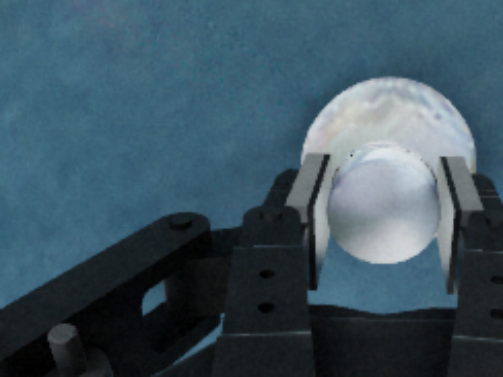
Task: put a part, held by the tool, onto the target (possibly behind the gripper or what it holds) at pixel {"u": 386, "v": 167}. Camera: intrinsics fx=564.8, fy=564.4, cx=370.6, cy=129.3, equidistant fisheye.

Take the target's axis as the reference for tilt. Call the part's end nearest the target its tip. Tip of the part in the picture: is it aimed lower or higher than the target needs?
higher
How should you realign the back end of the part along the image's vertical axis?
Tilt it up
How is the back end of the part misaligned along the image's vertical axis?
Tilted down
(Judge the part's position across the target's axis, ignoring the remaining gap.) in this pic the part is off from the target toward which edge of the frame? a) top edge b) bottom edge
b
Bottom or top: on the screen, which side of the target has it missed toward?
bottom
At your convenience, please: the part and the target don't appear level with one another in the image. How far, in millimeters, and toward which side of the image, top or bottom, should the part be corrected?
Toward the top, 4.2 mm
